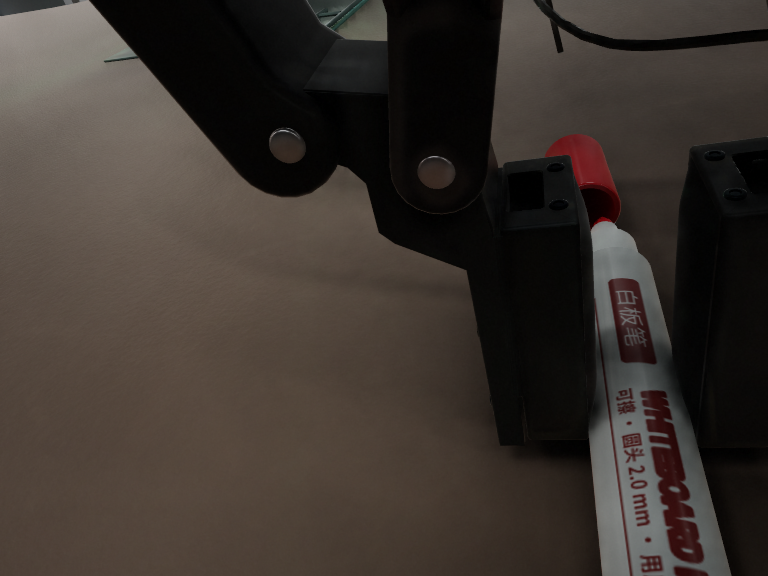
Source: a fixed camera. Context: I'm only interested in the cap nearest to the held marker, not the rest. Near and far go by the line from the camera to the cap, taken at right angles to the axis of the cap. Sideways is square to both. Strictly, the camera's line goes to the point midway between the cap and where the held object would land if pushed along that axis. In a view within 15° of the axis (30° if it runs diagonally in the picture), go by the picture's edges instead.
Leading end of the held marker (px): [601, 219]
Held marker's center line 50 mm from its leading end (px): [626, 356]
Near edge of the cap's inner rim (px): [580, 189]
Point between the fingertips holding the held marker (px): [633, 396]
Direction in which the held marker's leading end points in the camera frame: [0.18, -0.61, 0.77]
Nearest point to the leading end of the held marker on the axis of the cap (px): [587, 215]
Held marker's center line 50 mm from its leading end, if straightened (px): [643, 358]
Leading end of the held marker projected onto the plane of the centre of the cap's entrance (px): [600, 216]

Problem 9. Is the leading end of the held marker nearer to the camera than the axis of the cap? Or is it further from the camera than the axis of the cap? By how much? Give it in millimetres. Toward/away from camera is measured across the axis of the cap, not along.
Further, 2.4 mm
